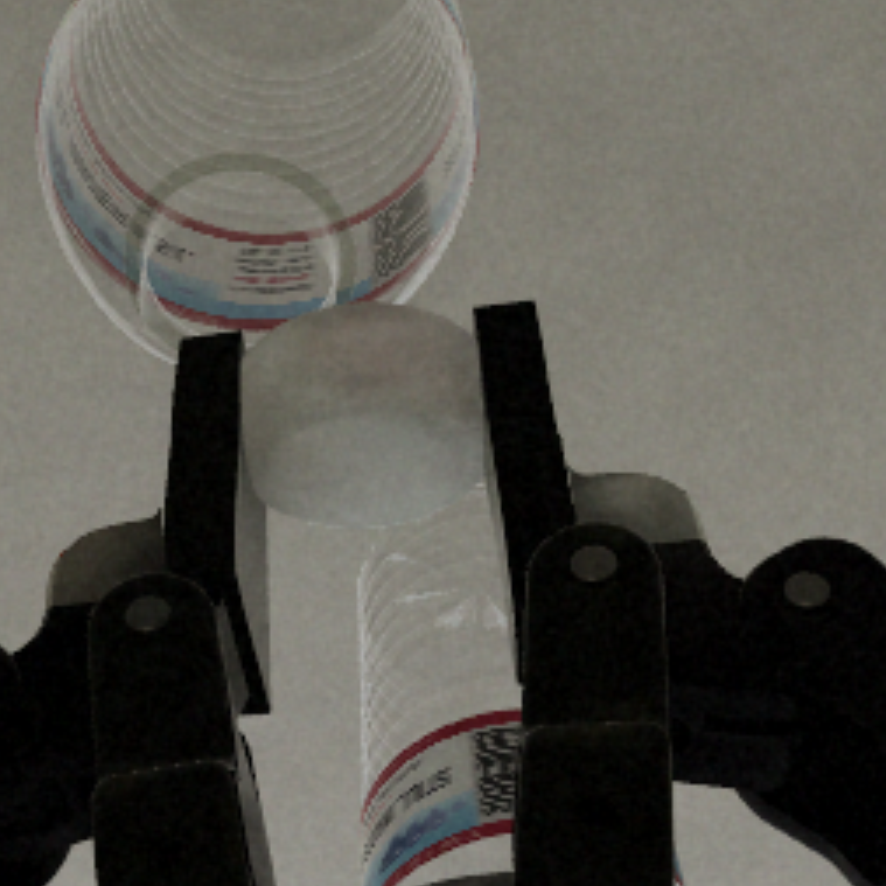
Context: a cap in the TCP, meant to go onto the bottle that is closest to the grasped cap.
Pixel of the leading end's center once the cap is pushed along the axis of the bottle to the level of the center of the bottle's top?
[359, 347]
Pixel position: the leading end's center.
[361, 380]
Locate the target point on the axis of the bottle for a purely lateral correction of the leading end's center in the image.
[233, 331]
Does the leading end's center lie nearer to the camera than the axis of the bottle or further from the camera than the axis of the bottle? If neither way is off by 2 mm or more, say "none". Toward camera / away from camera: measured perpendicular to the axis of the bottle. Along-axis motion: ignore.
Further
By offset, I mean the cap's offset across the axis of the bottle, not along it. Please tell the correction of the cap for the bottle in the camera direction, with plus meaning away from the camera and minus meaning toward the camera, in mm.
-5.8 mm
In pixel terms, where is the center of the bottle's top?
[236, 299]
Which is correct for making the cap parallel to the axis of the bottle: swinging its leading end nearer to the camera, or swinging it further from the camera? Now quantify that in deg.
26 deg further
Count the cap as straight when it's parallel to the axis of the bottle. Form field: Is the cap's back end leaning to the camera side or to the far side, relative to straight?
The back end leans 26° to the far side.
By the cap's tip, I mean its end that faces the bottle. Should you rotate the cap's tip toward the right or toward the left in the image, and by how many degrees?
Toward the right, 3°
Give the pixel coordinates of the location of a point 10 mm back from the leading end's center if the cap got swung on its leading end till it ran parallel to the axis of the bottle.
[363, 423]
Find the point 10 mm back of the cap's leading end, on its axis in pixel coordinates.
[367, 455]
